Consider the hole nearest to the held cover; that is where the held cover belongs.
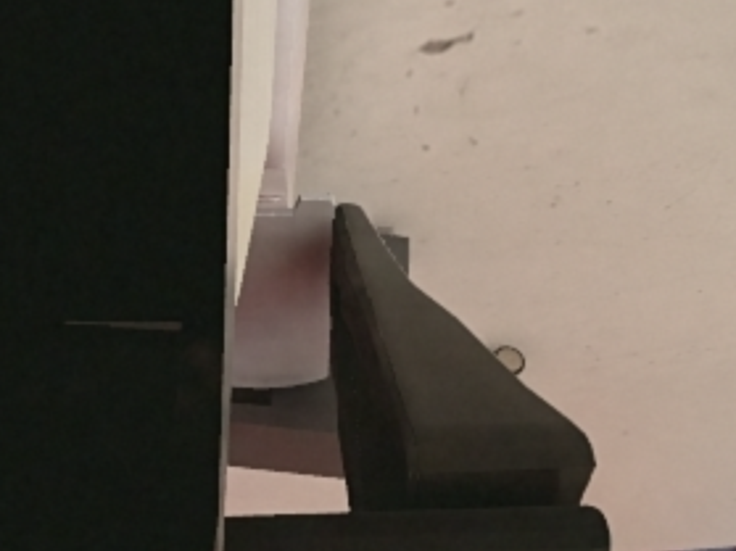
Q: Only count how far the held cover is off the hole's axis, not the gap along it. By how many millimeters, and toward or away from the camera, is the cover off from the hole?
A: 1.8 mm away from the camera.
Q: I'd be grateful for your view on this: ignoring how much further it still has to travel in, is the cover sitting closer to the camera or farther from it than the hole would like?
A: farther
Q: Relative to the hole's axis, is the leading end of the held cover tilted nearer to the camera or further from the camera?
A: nearer
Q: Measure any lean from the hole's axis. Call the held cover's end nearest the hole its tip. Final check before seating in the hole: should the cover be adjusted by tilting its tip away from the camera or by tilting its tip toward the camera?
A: It should be adjusted by tilting its tip 1.8° away from the camera.
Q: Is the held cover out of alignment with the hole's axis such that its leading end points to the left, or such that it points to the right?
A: right
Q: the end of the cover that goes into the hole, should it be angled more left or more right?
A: left
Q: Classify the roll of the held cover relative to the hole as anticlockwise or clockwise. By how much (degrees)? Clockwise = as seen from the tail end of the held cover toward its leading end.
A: 7.9° anticlockwise
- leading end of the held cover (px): [271, 383]
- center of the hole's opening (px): [211, 388]
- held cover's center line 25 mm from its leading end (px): [268, 319]
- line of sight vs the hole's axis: 28.9°
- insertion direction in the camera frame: [-0.06, 0.57, 0.82]
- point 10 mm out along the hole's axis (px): [211, 366]
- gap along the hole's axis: 1.3 mm
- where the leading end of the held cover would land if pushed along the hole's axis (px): [271, 385]
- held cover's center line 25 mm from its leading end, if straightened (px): [278, 322]
